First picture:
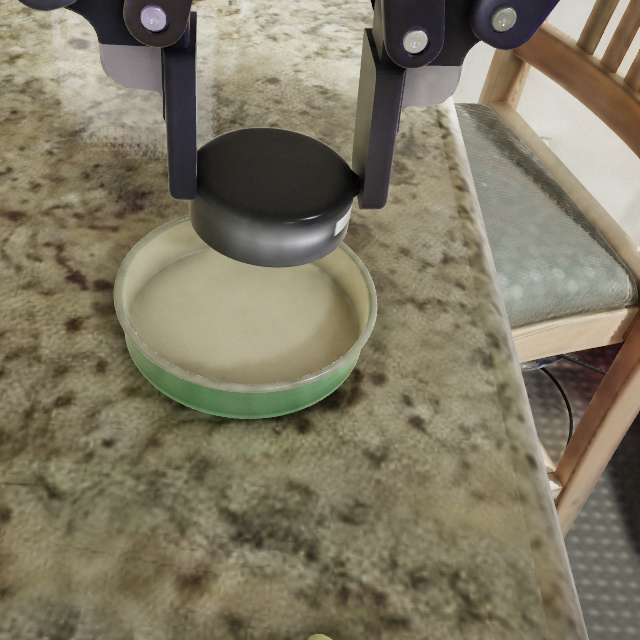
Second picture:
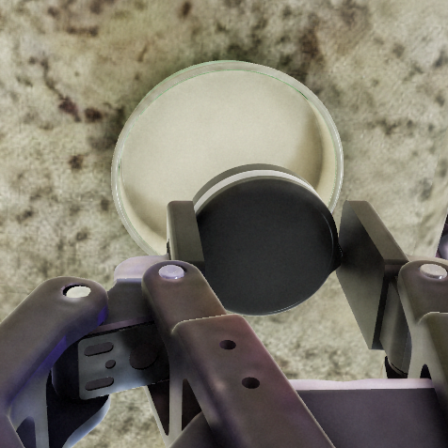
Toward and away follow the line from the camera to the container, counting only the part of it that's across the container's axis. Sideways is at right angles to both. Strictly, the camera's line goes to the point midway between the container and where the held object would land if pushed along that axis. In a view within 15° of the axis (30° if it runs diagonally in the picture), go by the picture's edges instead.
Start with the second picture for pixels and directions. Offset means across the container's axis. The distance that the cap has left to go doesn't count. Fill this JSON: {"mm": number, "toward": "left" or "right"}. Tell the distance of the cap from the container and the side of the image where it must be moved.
{"mm": 1.6, "toward": "left"}
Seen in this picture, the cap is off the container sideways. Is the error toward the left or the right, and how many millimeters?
Toward the right, 1.6 mm
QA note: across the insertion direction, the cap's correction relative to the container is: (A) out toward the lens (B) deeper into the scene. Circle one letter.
A
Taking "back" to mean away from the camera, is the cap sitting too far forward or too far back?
too far back
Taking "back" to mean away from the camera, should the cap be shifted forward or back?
forward
